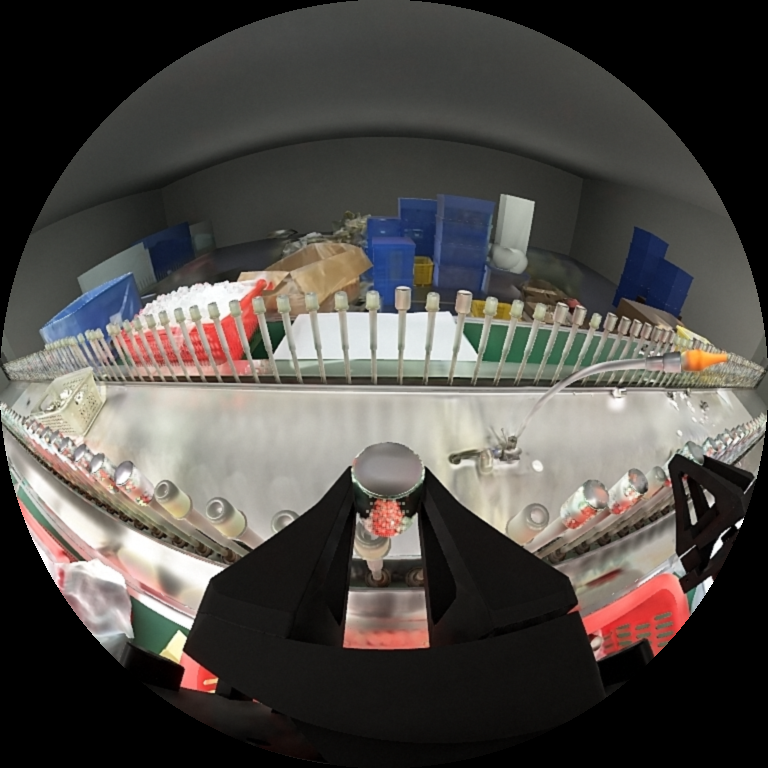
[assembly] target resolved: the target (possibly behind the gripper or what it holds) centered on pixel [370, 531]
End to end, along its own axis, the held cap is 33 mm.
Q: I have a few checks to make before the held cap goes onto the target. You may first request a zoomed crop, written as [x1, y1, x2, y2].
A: [340, 440, 470, 570]
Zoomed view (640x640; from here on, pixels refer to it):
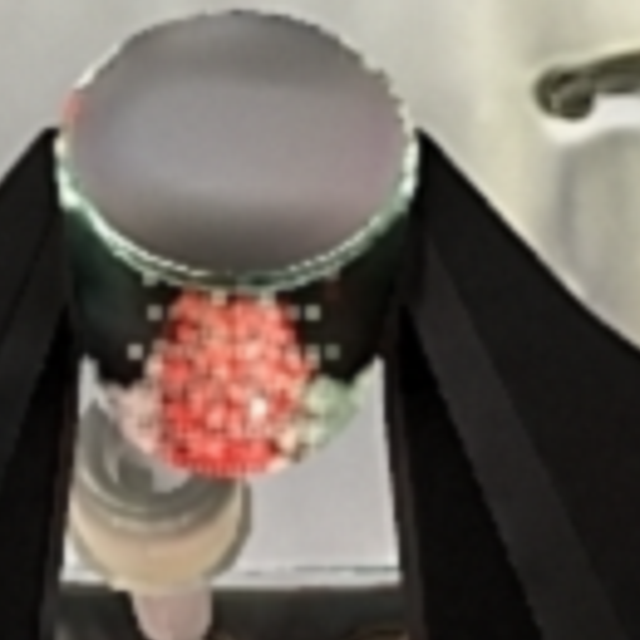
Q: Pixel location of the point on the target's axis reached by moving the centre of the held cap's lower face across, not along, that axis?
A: (134, 343)
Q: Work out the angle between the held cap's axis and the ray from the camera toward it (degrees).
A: 28°
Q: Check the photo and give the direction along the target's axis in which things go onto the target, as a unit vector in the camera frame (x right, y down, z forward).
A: [-0.01, 0.75, 0.66]
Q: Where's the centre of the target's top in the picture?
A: (149, 451)
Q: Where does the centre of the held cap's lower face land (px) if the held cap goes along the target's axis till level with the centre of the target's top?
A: (226, 454)
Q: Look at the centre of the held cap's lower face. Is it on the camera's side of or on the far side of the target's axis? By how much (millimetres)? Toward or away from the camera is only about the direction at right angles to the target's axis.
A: camera's side, 1 mm
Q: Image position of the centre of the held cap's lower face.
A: (230, 347)
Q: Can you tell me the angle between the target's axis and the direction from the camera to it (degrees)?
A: 17°
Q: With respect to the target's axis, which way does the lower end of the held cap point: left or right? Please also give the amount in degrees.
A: 0°
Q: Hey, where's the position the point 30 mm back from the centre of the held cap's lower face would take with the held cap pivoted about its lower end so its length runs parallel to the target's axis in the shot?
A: (237, 194)
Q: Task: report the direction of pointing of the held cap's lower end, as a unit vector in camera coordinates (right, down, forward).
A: [-0.01, 0.82, 0.57]
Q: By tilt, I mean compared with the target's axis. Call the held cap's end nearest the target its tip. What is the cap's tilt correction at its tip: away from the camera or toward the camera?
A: The tip needs 7° away from the camera.
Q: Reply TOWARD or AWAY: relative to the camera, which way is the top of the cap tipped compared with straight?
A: AWAY
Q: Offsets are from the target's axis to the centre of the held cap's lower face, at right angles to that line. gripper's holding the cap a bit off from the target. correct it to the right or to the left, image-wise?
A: to the left
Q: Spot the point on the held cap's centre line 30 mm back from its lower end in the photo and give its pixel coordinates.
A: (236, 152)
